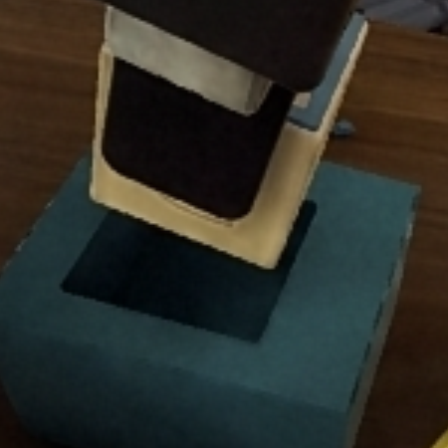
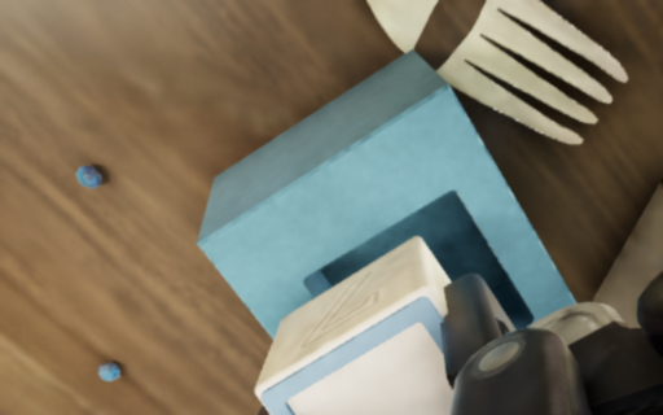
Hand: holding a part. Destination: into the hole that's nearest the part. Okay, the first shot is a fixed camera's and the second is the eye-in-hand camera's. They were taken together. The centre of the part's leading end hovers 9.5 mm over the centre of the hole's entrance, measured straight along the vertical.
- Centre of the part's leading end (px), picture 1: x=214, y=176
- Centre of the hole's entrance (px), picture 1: x=197, y=243
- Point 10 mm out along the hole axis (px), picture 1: x=193, y=202
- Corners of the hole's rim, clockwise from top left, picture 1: x=143, y=156, x=319, y=203, x=260, y=344, x=57, y=290
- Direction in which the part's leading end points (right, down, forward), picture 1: [-0.34, 0.53, 0.78]
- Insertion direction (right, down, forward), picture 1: [-0.14, 0.58, 0.80]
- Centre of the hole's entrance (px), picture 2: x=421, y=300
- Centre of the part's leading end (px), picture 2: x=394, y=342
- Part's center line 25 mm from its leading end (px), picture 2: x=396, y=407
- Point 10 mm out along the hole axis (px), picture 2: x=431, y=327
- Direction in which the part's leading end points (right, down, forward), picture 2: [0.07, -0.20, 0.98]
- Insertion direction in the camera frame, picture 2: [-0.06, -0.36, 0.93]
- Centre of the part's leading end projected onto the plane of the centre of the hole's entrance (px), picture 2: x=387, y=316
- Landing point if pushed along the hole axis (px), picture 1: x=216, y=216
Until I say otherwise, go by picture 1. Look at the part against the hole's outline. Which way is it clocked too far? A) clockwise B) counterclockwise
B
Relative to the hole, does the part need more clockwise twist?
Yes.
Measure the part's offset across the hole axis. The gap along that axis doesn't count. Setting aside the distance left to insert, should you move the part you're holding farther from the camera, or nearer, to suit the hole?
Nearer
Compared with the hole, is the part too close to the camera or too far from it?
Too far
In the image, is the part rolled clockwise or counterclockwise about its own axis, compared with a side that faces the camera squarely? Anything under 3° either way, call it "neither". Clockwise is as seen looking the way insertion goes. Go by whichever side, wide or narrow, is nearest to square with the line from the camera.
Clockwise
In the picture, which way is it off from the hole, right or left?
right
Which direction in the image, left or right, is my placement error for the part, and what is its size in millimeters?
Right, 4 mm
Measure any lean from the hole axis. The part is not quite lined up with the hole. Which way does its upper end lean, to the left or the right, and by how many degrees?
To the right, 12°
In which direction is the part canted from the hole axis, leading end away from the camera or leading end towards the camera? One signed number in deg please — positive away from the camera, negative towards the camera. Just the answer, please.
4
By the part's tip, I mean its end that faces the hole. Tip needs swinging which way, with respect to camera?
Toward the camera.
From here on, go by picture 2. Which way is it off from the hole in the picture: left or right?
Left
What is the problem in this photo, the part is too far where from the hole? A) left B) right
A
